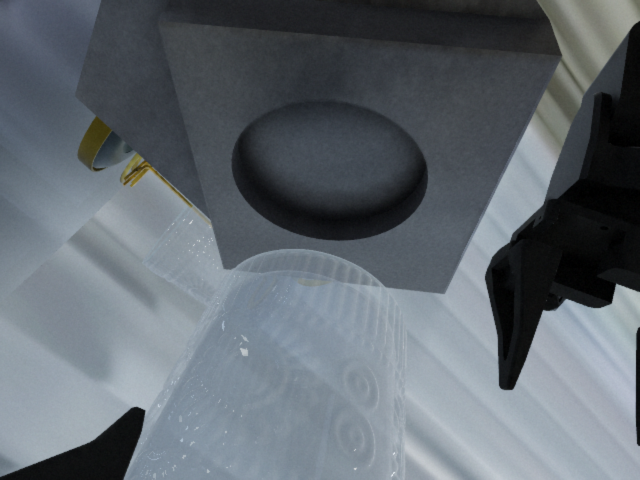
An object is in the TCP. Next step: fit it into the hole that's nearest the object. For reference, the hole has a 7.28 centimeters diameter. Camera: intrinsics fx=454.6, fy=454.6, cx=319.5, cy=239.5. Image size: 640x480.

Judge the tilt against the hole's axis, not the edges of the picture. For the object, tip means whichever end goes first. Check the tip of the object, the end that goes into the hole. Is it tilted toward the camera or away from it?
Away from it
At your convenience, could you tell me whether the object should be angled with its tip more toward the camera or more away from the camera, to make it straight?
Toward
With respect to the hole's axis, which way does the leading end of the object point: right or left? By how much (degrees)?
6° right
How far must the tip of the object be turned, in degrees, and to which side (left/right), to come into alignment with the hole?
6 degrees, left
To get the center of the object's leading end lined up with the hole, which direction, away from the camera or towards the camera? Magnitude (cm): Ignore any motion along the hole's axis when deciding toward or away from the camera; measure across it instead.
3.14 cm towards
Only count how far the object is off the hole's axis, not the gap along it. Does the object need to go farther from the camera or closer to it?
Closer to the camera, by 31.4 mm.
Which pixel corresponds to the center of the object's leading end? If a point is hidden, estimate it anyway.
(312, 312)
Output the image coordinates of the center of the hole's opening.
(328, 182)
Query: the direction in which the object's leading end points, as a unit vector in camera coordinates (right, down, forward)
[0.19, -0.64, 0.74]
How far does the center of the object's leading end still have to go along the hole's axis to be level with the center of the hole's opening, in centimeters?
3.85 cm
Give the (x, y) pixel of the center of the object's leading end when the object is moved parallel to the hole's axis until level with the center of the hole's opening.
(323, 232)
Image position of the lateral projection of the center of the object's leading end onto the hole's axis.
(315, 267)
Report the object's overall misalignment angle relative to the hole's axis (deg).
13
